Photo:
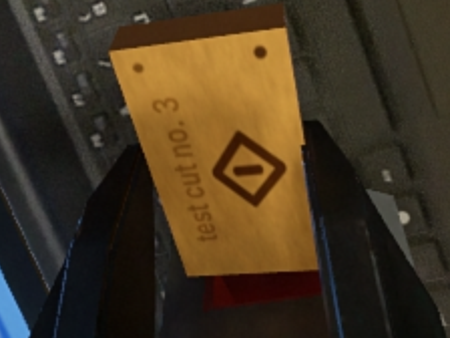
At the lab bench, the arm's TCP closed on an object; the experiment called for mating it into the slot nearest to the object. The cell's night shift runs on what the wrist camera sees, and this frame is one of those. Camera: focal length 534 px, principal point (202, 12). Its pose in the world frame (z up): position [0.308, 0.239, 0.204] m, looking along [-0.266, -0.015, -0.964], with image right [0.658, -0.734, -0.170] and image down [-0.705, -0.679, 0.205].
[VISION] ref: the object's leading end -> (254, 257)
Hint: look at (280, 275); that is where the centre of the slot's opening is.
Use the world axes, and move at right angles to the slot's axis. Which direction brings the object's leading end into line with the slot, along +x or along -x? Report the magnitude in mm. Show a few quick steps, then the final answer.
Move right ≈ 4.0 mm, along [0.87, -0.38, -0.32]
Move farther from the camera ≈ -2.6 mm, along [-0.13, 0.46, -0.88]
x: 4.0 × 0.87 + -2.6 × -0.13 = 3.8 mm
So: +x, 3.8 mm
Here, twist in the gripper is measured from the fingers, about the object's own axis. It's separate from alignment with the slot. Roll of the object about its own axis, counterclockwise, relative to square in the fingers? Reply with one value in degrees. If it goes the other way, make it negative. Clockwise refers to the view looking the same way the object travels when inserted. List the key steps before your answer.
Across its leading end, its midline runs from (189, 261) to (322, 252)
Square in the fingers, that would run from (189, 261) to (322, 251)
So it's rolled about 1° clockwise
So: -1
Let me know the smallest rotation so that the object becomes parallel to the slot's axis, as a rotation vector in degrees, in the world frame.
[0, -3, 7]
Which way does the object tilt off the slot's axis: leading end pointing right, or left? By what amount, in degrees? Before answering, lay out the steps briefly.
Leading end at (254, 257)
50 mm back along its center line: (215, 101)
If it were straight, that would be at (185, 111)
The difference has a component of 31.9 px right
At about 4.91 px/mm, that's 31.9 / 4.91 = 6.5 mm
Its tail end leans asin(6.5 / 50) = 7° that way, so its leading end points left
So: Left, 7°
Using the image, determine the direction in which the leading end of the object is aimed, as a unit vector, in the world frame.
[-0.59, -0.74, -0.32]
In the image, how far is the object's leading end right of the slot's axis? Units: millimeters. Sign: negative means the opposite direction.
-4.0
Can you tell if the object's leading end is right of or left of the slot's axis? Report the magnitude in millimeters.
Left, 4.0 mm
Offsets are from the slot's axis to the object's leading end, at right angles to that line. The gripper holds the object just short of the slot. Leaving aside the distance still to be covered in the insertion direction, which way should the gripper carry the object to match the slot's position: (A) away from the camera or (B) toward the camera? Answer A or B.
B
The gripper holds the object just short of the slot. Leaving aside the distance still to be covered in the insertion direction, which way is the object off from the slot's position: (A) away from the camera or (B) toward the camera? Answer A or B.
A
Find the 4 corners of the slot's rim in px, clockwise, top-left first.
(214, 265), (348, 244), (356, 287), (212, 306)
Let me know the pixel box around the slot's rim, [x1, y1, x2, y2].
[212, 244, 356, 306]
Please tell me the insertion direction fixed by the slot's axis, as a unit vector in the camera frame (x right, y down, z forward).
[0.33, 0.81, 0.48]
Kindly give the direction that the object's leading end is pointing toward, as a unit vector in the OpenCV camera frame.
[0.21, 0.85, 0.48]
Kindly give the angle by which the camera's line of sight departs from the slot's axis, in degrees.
34°
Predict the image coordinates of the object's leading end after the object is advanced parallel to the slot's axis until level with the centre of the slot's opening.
(262, 274)
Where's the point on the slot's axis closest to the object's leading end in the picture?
(273, 258)
